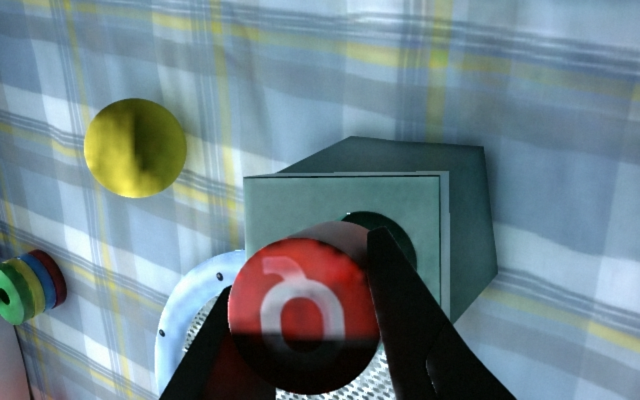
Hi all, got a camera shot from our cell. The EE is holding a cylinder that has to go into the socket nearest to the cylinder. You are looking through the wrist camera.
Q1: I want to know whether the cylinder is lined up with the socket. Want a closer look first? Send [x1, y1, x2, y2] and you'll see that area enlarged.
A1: [200, 90, 510, 400]
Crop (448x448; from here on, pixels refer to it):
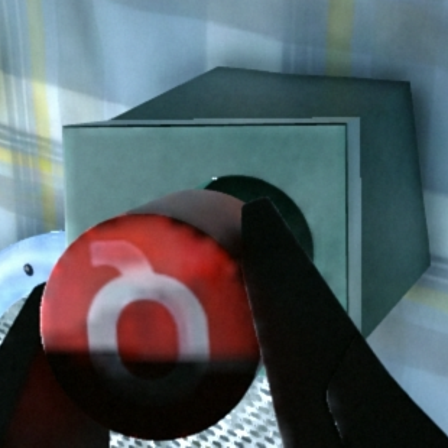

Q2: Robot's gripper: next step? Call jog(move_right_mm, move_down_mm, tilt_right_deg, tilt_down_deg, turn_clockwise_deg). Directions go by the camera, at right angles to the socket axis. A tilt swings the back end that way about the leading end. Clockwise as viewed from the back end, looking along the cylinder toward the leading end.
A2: jog(-6.0, 4.8, 0, 0, 0)

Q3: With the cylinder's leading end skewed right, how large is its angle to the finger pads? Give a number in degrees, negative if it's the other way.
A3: 0

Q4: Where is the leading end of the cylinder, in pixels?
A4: (200, 282)

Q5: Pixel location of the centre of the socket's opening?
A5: (237, 250)

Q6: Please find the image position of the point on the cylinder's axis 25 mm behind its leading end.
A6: (154, 322)

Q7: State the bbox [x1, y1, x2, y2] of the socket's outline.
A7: [164, 175, 313, 325]

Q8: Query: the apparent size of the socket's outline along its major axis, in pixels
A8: 153 px

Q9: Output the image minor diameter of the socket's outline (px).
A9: 145 px

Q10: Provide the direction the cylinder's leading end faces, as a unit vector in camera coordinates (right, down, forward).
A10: [0.27, -0.08, 0.96]

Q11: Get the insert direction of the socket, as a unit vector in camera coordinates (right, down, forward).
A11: [0.28, -0.08, 0.96]

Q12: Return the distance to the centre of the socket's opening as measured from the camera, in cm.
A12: 20.4 cm

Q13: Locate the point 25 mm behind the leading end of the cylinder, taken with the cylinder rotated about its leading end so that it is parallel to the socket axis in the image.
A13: (153, 321)

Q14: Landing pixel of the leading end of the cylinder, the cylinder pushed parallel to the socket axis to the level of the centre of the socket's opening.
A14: (265, 229)
